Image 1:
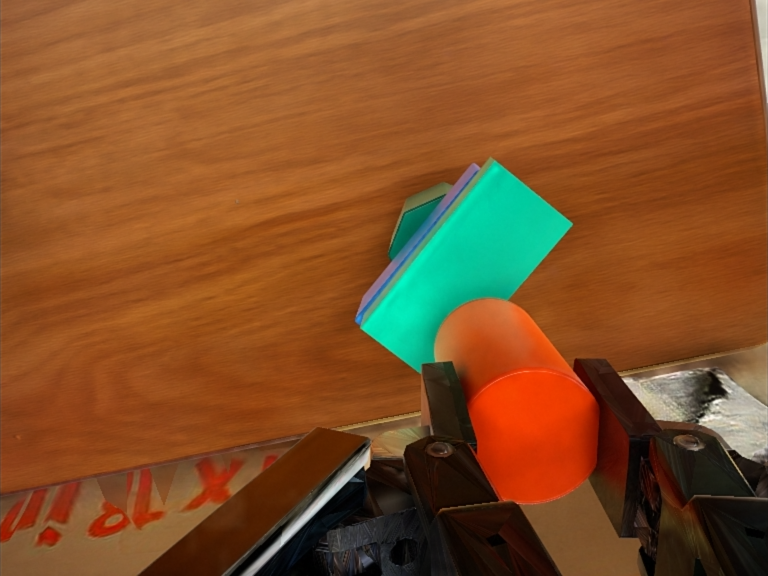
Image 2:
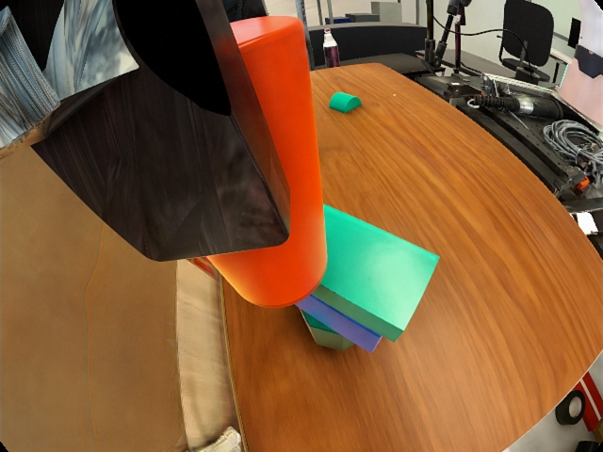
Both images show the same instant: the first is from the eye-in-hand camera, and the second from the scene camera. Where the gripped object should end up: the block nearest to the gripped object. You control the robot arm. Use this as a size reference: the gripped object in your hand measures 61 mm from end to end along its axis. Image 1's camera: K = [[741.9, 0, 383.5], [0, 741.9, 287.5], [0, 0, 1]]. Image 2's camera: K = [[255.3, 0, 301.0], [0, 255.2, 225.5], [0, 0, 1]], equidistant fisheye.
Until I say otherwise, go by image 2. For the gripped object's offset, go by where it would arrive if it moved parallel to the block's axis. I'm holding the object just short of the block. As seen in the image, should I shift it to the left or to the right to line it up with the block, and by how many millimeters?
To the right, 19.7 mm

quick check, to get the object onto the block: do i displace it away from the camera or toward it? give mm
away from the camera, 3.8 mm

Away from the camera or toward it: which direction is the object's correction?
Away from the camera.

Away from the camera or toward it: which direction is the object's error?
Toward the camera.

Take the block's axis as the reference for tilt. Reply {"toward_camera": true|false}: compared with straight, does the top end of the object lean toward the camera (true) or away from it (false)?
{"toward_camera": true}

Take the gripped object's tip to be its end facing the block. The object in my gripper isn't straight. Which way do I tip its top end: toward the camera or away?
Away from the camera.

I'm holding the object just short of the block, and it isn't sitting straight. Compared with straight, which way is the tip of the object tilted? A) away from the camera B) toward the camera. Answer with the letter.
A
